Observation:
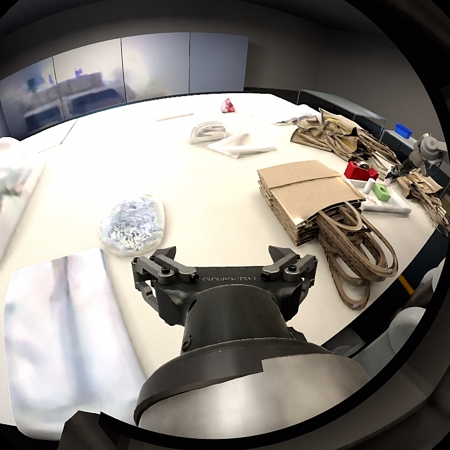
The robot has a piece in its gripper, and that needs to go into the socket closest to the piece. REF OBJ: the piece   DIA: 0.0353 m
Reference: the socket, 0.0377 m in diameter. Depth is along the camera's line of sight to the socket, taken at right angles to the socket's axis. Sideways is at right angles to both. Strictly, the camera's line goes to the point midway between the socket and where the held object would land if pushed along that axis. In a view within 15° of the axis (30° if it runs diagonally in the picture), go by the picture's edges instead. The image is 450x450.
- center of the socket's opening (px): (383, 189)
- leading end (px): (386, 184)
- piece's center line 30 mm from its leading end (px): (388, 179)
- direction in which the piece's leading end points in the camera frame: [-0.04, 0.79, 0.61]
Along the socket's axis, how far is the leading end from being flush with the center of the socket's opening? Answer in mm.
Unclear at this size: probably 3 to 121 mm. A closer look would help.
